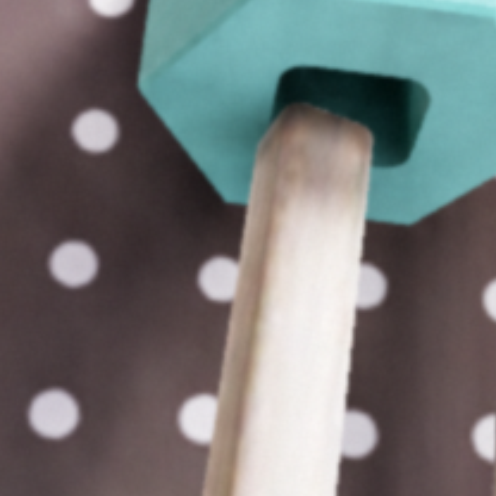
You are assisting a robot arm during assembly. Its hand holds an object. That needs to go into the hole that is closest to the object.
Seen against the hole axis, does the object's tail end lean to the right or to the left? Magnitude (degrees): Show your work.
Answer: Leading end at (315, 136)
20 mm back along its center line: (280, 400)
If it were straight, that would be at (298, 410)
The difference has a component of 18.3 px to the left
At about 16.88 px/mm, that's 18.3 / 16.88 = 1.1 mm
Its tail end leans asin(1.1 / 20) = 3° that way, so its leading end points to the right
=> left, 3°

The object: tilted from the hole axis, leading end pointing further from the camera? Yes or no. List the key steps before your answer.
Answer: Leading end at (315, 136)
20 mm back along its center line: (280, 400)
If it were straight, that would be at (298, 410)
The difference has a component of 7.7 px nearer to the camera
At about 7.15 px/mm, that's 7.7 / 7.15 = 1.1 mm
Its tail end leans asin(1.1 / 20) = 3° that way, so its leading end points further from the camera
=> yes

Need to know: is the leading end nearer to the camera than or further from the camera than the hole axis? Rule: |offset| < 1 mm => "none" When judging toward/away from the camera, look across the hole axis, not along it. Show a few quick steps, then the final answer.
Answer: Leading end at (315, 136), hole at (346, 119)
Gap along the axis ≈ 0.3 mm
Pushed straight in, it lands at (315, 133)
Its miss has a component of 15.8 px further from the camera
Scale that way ≈ 8.95 px/mm
Offset = 15.8 / 8.95 = 1.8 mm
=> further

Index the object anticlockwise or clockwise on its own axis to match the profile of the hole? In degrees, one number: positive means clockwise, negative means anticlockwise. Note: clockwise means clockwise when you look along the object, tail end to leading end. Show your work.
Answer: Across its leading end, its midline runs from (271, 120) to (358, 152)
Matched to the hole, that would run from (267, 128) to (362, 145)
So it's rolled about 16° clockwise
=> -16

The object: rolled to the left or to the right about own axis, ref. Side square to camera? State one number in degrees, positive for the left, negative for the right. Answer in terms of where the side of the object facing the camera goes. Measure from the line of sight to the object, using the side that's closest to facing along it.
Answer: -20
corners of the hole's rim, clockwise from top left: (282, 61), (438, 82), (404, 171), (262, 152)
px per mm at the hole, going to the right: 15.3
